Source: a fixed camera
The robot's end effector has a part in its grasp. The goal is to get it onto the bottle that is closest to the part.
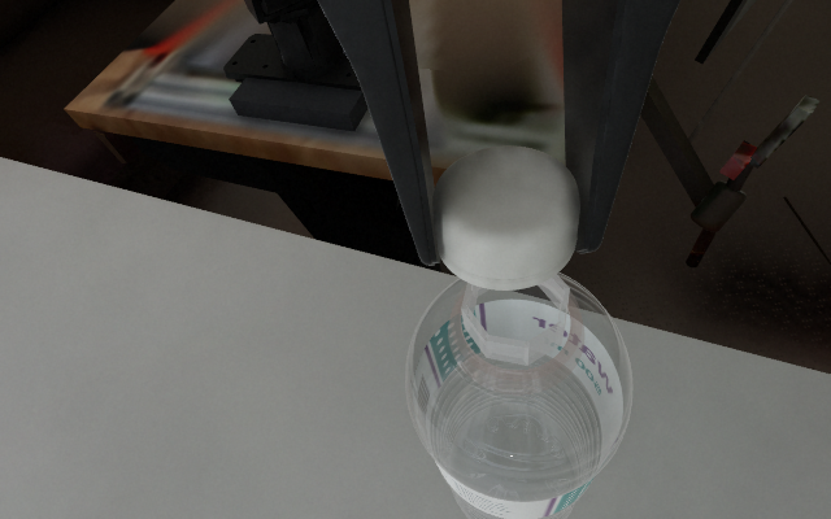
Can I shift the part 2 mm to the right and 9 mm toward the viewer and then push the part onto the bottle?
No. Tilt the part's tail end 4° toward the viewer, pivoting on its lower end. Then make that move, and slide it straight on.
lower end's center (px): x=504, y=232
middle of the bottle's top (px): x=514, y=298
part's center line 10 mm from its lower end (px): x=504, y=198
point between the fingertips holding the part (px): x=513, y=257
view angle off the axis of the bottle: 29°
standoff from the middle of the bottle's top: 12 mm
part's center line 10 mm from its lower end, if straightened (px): x=503, y=201
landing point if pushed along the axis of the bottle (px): x=504, y=264
